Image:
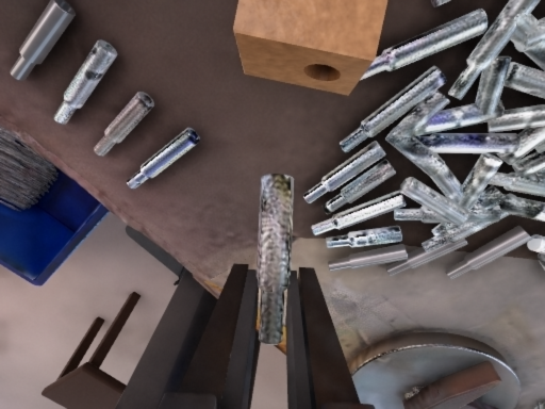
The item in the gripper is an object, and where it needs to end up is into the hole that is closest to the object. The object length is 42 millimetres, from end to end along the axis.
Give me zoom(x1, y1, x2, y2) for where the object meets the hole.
zoom(160, 10, 460, 310)
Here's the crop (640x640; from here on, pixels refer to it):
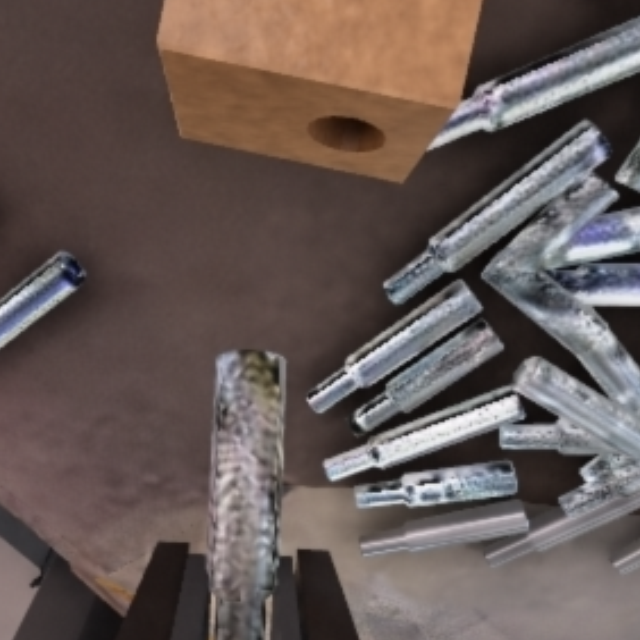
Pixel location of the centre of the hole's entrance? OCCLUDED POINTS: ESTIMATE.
[346, 135]
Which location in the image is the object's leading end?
[251, 357]
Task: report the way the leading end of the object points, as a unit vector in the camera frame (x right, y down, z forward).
[0.04, -0.99, 0.14]
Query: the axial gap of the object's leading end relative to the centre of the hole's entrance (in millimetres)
29.0
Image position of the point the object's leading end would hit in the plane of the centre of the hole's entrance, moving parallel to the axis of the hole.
[298, 130]
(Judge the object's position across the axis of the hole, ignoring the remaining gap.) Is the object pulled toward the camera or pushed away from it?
pushed
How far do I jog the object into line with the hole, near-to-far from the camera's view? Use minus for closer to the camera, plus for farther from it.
-1.4 mm
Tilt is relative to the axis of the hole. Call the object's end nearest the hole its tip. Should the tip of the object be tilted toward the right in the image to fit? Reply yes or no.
yes
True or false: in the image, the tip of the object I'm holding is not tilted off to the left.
False
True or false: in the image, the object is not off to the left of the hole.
False
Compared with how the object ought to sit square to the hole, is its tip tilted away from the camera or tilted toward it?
Away from the camera
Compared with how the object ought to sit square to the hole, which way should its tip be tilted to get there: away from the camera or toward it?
Toward it
